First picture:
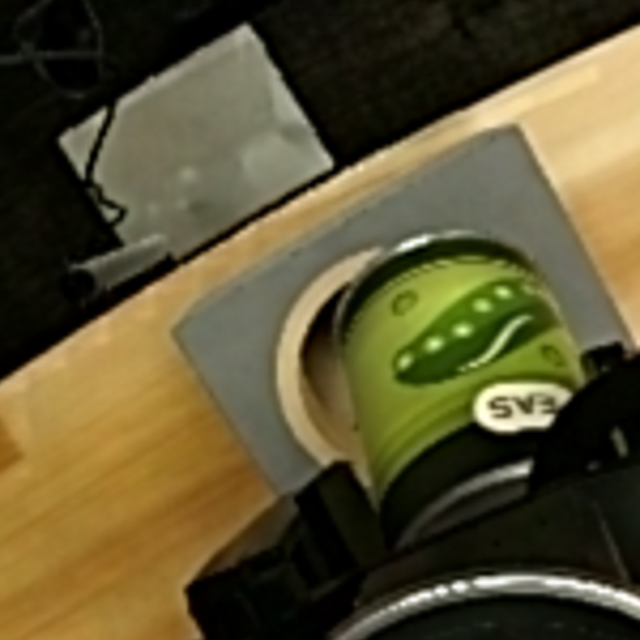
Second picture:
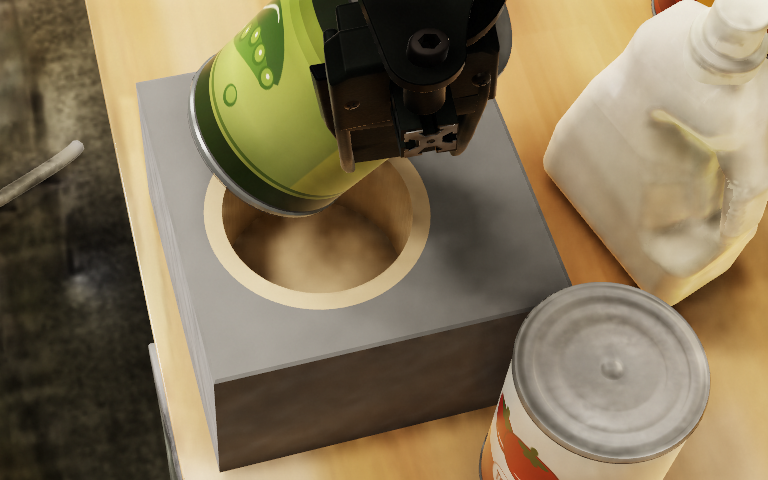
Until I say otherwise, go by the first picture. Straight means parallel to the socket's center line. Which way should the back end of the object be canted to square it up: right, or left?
It should be canted left.
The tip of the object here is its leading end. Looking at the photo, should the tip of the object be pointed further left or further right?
It should be pointed further right.
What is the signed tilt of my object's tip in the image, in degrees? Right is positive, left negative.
-7°
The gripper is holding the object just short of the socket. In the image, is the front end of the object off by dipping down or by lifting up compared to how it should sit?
up
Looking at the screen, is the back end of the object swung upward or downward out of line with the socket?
downward
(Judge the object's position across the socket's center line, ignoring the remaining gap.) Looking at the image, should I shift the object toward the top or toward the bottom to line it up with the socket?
Shift it toward the bottom of the image.
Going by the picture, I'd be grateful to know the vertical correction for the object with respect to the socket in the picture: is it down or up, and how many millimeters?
Down, 14.0 mm
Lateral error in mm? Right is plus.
7.1 mm
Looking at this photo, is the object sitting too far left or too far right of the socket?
It's sitting too far right.
